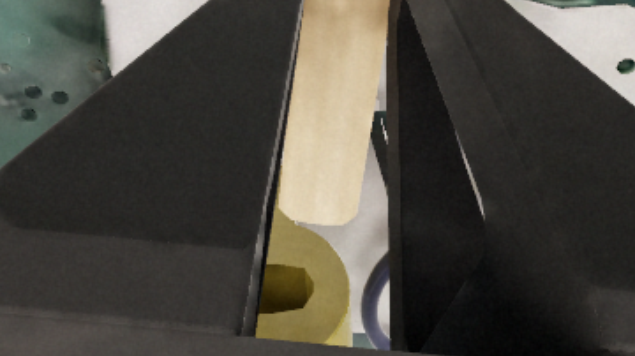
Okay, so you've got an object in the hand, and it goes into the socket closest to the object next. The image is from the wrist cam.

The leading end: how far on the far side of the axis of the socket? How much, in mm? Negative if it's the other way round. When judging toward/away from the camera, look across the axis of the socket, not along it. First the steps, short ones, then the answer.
Leading end at (316, 215), socket at (264, 287)
Gap along the axis ≈ 24.1 mm
Pushed straight in, it lands at (322, 294)
Its miss has a component of 14.3 px toward the camera
Scale that way ≈ 4.22 px/mm
Offset = 14.3 / 4.22 = 3.4 mm
=> -3.4

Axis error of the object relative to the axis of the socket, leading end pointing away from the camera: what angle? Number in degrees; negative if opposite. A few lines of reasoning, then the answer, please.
Leading end at (316, 215)
30 mm back along its center line: (335, 76)
If it were straight, that would be at (307, 92)
The difference has a component of 16.9 px away from the camera
At about 3.77 px/mm, that's 16.9 / 3.77 = 4.5 mm
Its back end leans asin(4.5 / 30) = 9° that way, so its leading end points toward the camera
=> -9

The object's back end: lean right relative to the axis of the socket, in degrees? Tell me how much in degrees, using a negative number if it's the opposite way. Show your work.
Leading end at (316, 215)
30 mm back along its center line: (335, 76)
If it were straight, that would be at (307, 92)
The difference has a component of 31.7 px right
At about 5.87 px/mm, that's 31.7 / 5.87 = 5.4 mm
Its back end leans asin(5.4 / 30) = 10° that way, so its leading end points left
=> +10
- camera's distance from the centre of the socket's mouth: 16.3 cm
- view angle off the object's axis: 51 degrees
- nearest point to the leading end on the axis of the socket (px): (253, 209)
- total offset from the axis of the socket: 12.3 mm
